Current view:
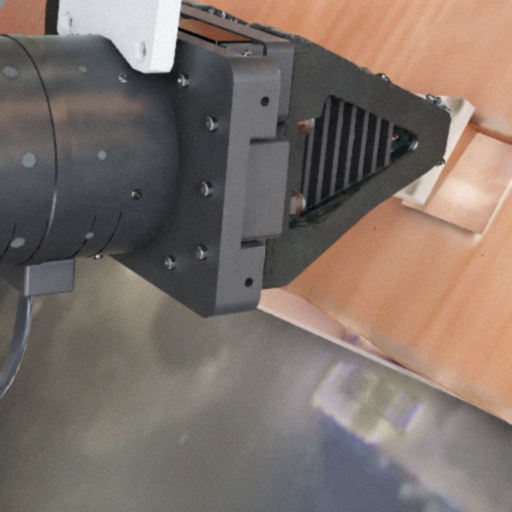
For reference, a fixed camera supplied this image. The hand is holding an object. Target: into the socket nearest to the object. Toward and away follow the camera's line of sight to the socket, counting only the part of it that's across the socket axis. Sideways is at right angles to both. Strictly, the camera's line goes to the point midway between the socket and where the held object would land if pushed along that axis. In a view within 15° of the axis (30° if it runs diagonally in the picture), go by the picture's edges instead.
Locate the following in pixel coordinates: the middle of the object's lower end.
(425,151)

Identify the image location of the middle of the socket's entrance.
(466,173)

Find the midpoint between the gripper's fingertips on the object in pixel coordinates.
(423,125)

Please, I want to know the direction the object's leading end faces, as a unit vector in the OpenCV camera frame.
[0.65, 0.45, 0.61]

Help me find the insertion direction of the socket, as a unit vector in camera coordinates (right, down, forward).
[0.68, 0.44, 0.59]

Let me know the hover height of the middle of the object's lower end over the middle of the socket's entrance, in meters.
0.0032 m

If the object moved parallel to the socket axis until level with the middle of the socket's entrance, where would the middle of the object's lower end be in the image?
(431,156)

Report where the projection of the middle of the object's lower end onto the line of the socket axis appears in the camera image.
(460,167)

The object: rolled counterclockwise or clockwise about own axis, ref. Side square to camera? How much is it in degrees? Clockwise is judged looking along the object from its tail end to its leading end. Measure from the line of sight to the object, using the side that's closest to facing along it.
counterclockwise, 18 degrees

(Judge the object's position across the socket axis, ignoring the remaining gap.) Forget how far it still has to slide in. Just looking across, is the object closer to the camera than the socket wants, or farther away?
farther away

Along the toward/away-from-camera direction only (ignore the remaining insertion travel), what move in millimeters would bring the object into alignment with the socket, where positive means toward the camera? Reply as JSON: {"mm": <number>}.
{"mm": 17.4}

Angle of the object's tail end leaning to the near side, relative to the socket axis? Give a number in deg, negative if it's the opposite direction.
1

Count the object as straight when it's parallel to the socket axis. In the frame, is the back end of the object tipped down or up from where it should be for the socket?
up

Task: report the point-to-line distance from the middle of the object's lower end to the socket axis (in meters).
0.0176 m
